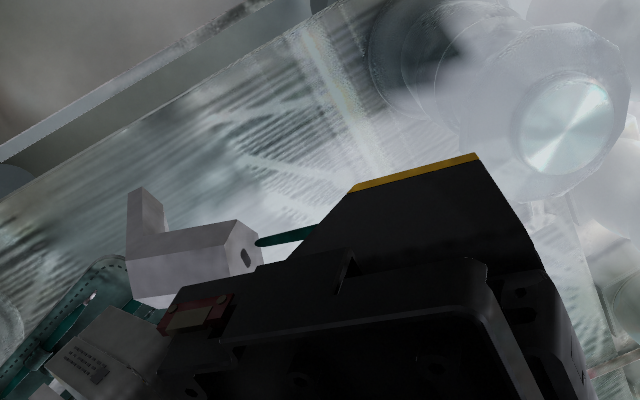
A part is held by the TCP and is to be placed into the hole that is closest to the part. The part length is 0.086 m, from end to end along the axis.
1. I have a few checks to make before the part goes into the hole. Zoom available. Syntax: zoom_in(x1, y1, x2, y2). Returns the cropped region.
zoom_in(210, 170, 330, 290)
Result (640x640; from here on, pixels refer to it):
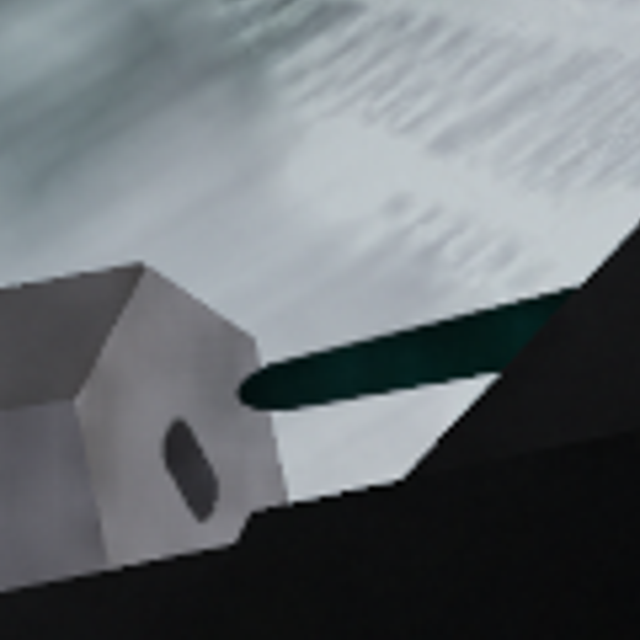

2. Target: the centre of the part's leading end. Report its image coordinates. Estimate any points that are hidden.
(245, 394)

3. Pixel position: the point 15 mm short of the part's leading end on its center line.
(422, 355)

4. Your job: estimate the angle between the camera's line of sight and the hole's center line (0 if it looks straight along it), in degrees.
59

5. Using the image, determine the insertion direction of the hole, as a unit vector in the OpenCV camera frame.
[-0.90, 0.17, 0.40]

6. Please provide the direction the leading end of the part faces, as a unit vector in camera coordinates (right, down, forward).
[-0.82, 0.21, 0.53]

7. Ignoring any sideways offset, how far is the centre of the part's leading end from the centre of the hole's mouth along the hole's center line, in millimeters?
1.0 mm

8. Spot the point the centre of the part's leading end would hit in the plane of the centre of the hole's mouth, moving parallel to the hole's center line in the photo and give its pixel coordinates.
(233, 396)

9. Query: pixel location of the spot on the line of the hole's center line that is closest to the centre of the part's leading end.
(203, 468)

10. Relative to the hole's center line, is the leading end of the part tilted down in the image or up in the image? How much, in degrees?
2° down

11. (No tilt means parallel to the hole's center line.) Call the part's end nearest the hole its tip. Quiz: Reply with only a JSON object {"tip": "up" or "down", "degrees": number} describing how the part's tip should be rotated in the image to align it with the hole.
{"tip": "up", "degrees": 2}

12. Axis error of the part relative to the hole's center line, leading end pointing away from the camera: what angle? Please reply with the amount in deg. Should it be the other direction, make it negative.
9

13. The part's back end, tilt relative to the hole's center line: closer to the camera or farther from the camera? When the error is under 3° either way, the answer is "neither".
Closer

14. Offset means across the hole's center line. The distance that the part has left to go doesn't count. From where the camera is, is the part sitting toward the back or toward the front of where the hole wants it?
back

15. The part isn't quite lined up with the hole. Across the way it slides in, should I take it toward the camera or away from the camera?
toward
